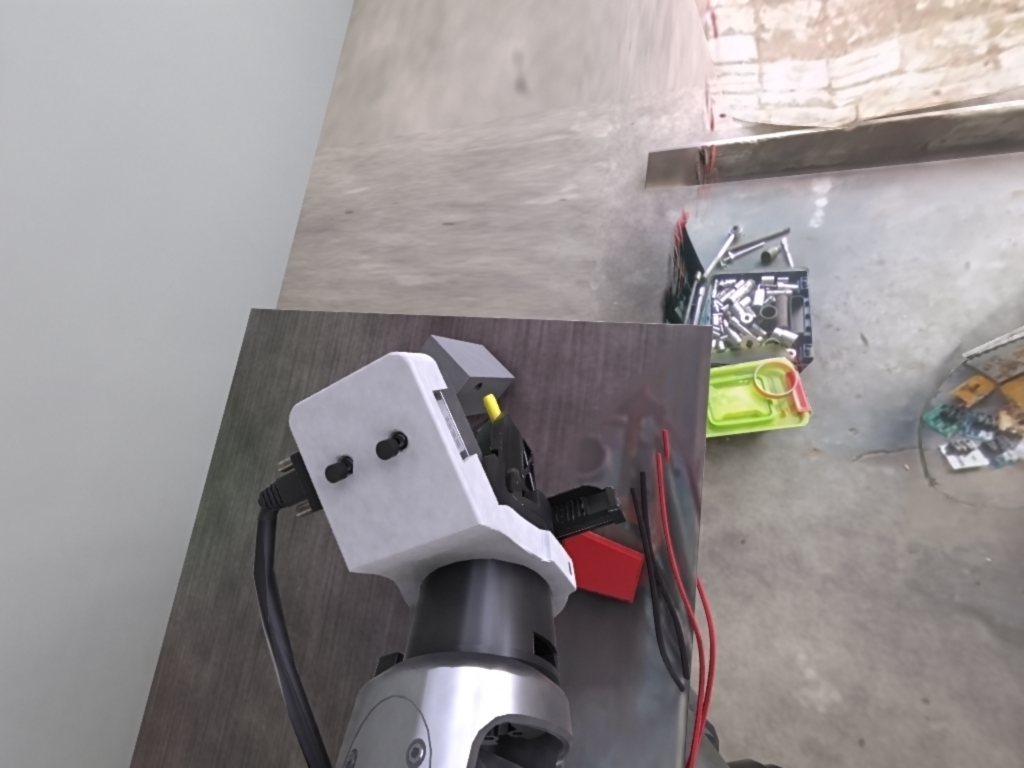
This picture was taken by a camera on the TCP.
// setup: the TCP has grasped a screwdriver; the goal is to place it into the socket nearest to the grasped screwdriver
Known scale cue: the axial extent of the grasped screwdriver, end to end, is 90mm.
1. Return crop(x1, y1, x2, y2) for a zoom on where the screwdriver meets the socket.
crop(440, 340, 540, 440)
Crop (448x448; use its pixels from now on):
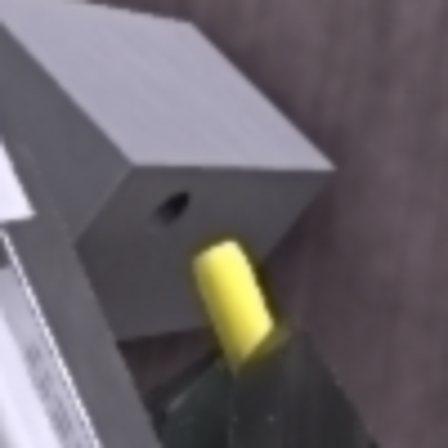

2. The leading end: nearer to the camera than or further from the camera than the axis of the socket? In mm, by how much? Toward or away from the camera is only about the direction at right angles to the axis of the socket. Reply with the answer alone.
12 mm nearer

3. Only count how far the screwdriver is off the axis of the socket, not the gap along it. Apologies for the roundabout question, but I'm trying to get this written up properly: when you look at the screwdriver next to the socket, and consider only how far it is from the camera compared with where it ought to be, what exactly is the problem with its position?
It's too close to the camera

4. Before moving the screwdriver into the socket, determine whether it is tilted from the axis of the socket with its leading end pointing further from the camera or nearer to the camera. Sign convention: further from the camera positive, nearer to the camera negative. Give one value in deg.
-10

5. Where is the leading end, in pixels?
(214,251)

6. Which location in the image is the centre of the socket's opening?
(168,212)

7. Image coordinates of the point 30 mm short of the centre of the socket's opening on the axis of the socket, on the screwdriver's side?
(287,340)

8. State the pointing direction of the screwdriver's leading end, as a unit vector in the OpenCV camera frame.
[-0.37, -0.91, 0.18]

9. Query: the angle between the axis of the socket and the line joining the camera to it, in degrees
67

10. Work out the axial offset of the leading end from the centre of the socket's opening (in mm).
15

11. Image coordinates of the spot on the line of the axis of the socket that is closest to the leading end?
(226,274)

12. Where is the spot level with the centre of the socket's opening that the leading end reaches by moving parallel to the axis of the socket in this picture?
(153,186)
